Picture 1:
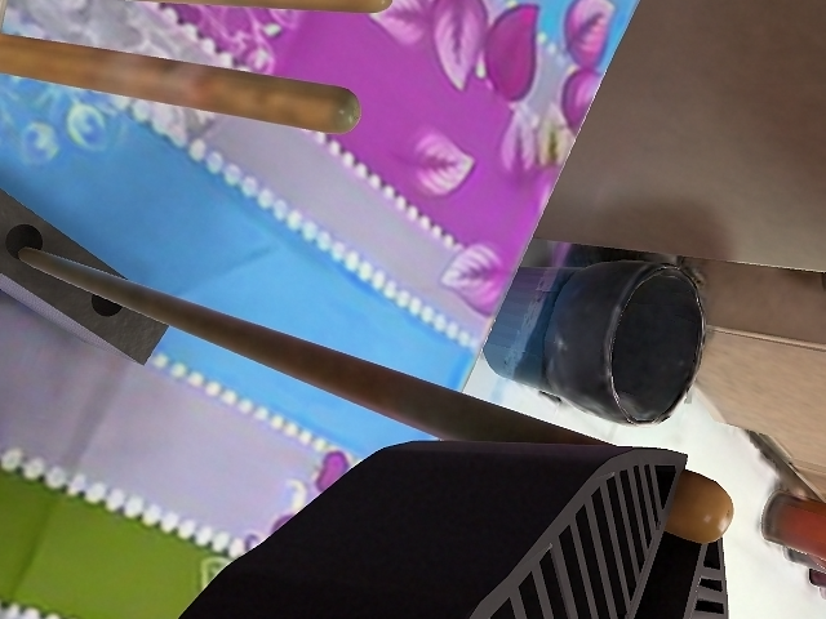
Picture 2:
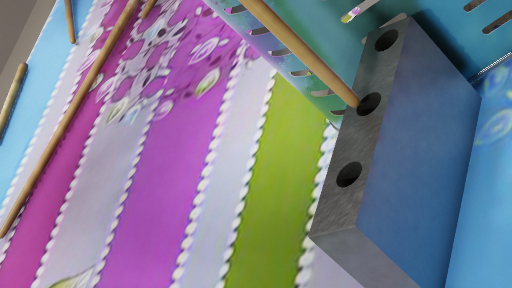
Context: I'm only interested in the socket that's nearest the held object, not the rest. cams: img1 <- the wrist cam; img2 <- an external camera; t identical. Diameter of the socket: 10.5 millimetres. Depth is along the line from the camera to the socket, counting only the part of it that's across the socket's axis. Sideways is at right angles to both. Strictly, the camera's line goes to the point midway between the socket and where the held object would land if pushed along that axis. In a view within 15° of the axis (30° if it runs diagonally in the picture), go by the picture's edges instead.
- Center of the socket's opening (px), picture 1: (24, 242)
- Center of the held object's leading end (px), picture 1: (23, 253)
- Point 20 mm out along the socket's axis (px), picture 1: (50, 248)
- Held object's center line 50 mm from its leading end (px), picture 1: (85, 276)
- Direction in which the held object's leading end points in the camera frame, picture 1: [-0.61, -0.16, 0.77]
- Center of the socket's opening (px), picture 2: (368, 104)
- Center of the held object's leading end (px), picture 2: (357, 104)
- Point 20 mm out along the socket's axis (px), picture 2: (334, 67)
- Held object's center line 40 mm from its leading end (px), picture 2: (282, 30)
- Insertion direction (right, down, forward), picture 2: [0.64, 0.59, 0.49]
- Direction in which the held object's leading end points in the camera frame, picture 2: [0.66, 0.60, 0.44]
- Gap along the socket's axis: 2.1 mm
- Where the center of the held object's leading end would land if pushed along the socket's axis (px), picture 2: (361, 108)
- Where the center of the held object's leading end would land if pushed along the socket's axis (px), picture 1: (21, 253)

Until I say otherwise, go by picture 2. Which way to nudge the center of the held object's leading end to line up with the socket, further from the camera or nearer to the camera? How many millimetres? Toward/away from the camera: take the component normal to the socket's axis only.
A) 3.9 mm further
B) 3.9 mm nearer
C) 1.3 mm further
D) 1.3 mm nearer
D

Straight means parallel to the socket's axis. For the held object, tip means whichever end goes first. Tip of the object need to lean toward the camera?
No

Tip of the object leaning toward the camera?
Yes

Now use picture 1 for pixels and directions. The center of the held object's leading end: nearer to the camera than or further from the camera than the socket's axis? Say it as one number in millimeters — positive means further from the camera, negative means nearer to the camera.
-0.1

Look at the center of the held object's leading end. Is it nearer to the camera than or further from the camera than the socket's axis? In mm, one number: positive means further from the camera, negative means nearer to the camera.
-0.1
